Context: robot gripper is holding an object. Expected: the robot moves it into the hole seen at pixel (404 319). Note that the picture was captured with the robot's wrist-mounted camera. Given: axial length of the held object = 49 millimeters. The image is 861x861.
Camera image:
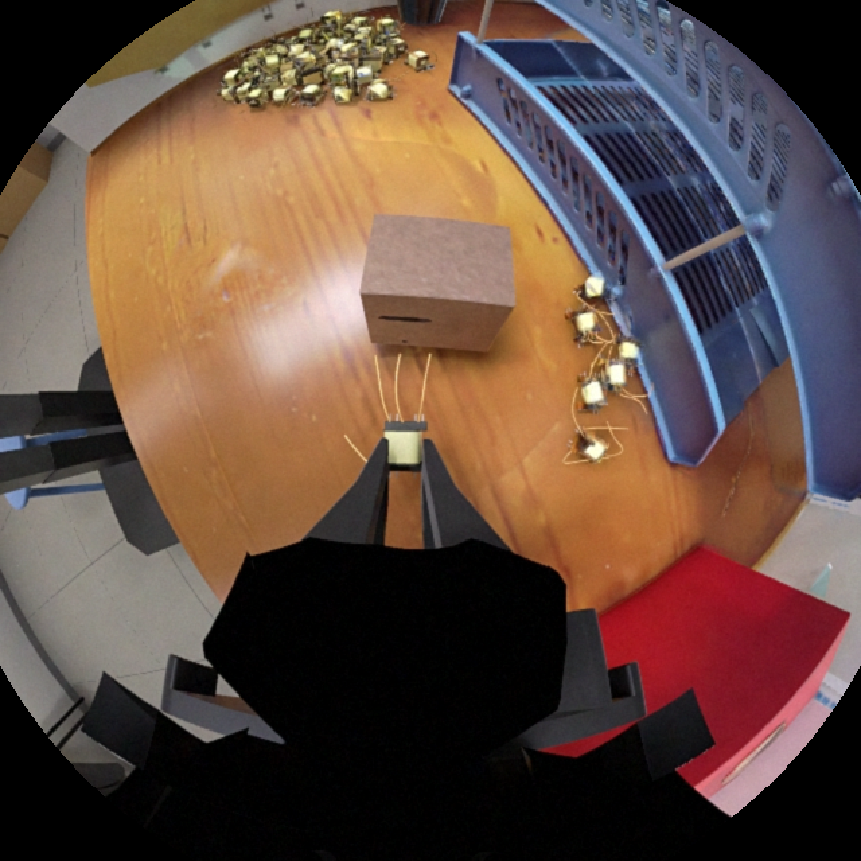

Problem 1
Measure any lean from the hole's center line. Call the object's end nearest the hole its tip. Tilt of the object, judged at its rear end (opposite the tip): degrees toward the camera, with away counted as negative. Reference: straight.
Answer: -9°
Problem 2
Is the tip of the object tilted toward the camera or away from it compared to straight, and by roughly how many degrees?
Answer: Toward the camera, 9°
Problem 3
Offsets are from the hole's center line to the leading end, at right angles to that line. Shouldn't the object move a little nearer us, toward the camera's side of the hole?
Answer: No
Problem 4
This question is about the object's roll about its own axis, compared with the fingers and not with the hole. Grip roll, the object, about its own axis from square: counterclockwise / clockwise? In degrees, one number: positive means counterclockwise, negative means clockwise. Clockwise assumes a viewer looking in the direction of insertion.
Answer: 11
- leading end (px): x=402, y=354
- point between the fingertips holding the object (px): x=406, y=448
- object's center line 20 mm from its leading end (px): x=401, y=404
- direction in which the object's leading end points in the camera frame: [0.01, -1.00, 0.00]
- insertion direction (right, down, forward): [0.05, -0.99, 0.16]
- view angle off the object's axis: 77°
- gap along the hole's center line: 20.9 mm
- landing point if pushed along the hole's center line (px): x=406, y=308
